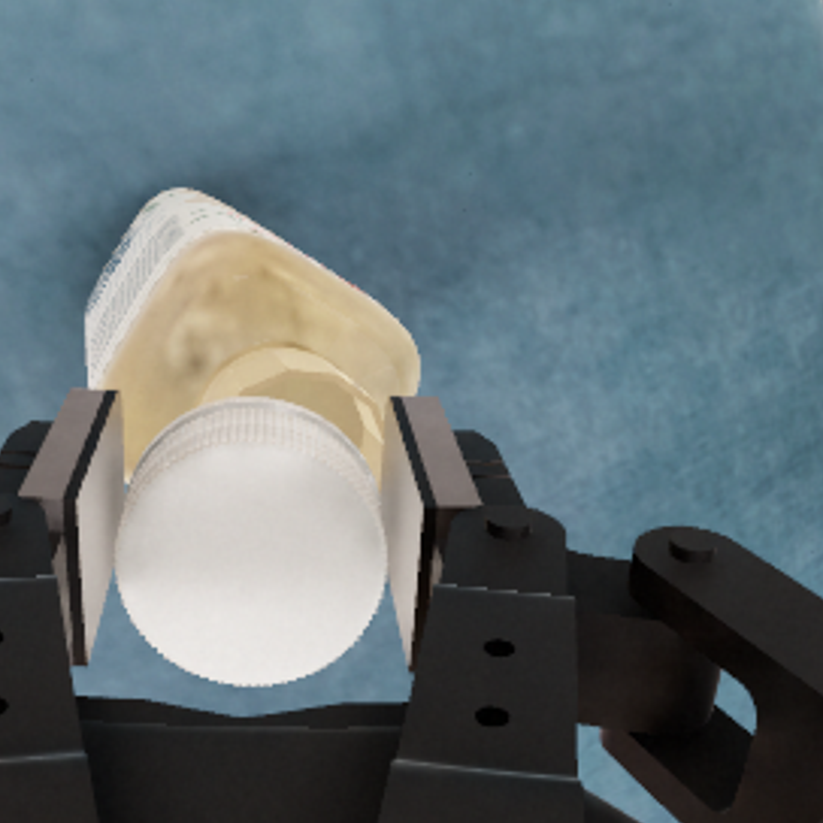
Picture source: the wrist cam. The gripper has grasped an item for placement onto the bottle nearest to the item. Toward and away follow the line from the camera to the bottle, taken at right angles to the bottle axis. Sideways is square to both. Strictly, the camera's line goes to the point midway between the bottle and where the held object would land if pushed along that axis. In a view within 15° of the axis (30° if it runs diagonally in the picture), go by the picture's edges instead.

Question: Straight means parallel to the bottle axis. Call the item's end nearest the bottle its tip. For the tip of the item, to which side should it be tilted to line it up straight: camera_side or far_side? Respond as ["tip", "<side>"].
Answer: ["tip", "camera_side"]
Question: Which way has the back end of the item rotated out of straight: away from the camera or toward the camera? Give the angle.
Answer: Toward the camera, 4°
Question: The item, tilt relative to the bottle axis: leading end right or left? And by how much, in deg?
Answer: Right, 8°
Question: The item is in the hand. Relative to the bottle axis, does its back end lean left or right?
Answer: Left
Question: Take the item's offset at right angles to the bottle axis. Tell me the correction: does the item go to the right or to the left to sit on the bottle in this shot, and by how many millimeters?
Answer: To the right, 11.1 millimeters
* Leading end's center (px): (252, 520)
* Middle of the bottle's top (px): (300, 461)
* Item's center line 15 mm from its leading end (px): (250, 558)
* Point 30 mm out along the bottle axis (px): (341, 522)
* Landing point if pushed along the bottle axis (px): (230, 471)
